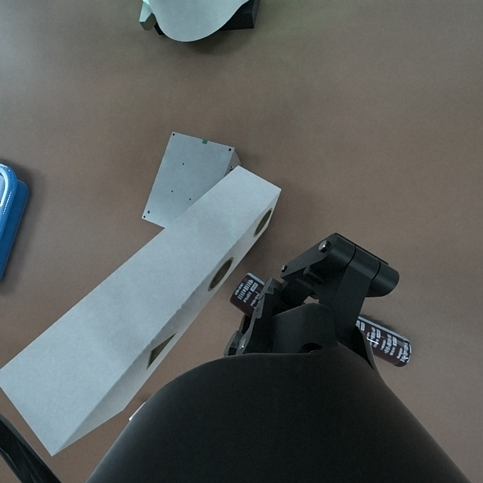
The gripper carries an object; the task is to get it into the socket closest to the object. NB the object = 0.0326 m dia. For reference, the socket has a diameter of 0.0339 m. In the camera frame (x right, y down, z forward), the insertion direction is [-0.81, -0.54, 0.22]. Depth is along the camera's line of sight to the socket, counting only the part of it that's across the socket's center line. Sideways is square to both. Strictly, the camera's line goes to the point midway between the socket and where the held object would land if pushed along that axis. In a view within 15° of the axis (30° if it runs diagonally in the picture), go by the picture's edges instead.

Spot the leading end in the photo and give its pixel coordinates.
(239, 286)

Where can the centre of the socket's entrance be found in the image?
(221, 274)

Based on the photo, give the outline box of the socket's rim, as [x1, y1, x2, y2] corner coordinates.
[210, 259, 231, 288]

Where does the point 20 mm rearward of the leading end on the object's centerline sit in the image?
(257, 299)

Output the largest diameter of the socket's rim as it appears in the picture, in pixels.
36 px

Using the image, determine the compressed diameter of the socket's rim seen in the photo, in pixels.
7 px

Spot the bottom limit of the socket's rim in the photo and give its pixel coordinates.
(210, 288)

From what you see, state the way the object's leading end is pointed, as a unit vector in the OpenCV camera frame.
[-0.82, -0.53, 0.23]

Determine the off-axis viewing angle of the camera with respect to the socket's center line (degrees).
78°

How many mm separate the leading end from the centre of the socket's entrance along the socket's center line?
21.6 mm

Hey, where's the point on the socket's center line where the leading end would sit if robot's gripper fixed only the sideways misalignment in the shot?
(239, 287)

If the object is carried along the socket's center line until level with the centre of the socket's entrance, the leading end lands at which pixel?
(220, 273)

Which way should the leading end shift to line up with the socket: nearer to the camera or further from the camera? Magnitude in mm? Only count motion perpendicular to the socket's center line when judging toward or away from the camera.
Unclear from this view: somewhere between 3.0 mm nearer and 17.0 mm further. A closer look or another angle would help.

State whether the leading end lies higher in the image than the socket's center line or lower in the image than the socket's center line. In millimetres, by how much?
higher, 0.2 mm

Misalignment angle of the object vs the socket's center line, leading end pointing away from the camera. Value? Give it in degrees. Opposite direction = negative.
1
